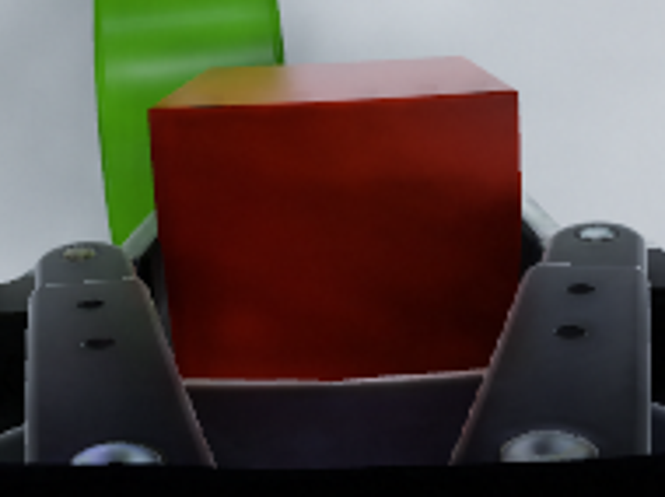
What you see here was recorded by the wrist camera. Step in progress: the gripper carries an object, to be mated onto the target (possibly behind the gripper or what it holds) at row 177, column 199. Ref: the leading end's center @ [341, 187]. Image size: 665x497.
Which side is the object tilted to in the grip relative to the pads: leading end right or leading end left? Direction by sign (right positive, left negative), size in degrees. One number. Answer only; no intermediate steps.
0.2

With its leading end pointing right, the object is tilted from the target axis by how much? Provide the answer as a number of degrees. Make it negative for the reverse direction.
10.9
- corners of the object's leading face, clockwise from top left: [206, 67], [464, 54], [471, 295], [225, 307]

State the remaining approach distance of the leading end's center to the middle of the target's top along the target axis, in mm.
Unclear from nearly end-on: roughly 3 to 21 mm. A look from the side would settle it.
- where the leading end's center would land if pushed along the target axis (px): [332, 174]
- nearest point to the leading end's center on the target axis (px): [200, 191]
